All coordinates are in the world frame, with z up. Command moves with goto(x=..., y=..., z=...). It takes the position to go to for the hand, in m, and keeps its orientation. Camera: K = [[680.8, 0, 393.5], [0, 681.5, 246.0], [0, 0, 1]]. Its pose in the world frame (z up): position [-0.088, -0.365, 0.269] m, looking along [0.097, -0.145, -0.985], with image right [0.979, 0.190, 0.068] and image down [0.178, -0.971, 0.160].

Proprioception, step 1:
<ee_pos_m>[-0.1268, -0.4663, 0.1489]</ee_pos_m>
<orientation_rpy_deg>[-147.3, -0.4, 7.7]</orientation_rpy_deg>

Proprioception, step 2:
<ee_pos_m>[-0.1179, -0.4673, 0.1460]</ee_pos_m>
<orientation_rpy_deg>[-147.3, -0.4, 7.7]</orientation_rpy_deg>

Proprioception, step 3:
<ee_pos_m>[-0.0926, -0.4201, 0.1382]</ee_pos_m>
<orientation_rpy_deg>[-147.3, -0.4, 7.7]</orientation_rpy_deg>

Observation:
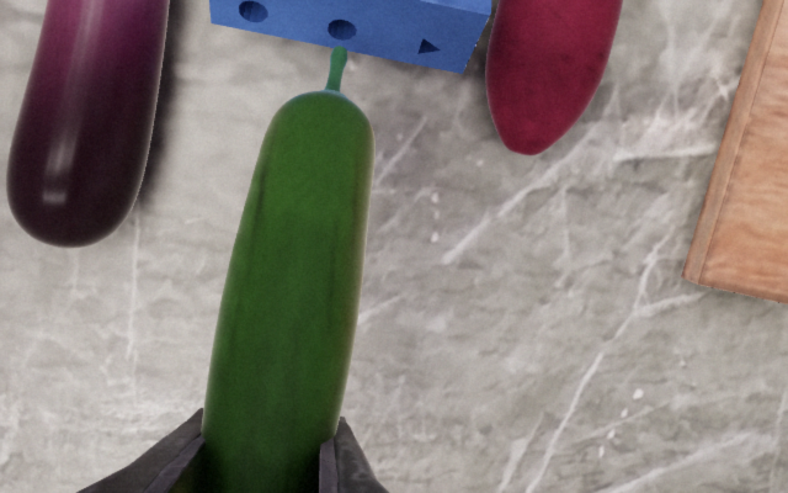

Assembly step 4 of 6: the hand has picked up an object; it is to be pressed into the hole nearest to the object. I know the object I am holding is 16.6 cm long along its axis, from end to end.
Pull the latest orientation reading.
[-147.3, -0.4, 7.7]

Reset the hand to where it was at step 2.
goto(x=-0.1179, y=-0.4673, z=0.1460)

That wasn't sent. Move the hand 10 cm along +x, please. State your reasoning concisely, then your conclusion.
Now at [-0.0926, -0.4201, 0.1382]
Move by [0.1000, 0.0000, 0.0000]
x: -0.0926 + 0.1000 = 0.0074
y: -0.4201 + 0.0000 = -0.4201
z: 0.1382 + 0.0000 = 0.1382
Answer: goto(x=0.0074, y=-0.4201, z=0.1382)

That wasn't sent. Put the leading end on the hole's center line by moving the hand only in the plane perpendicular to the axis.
goto(x=-0.0931, y=-0.4227, z=0.1340)
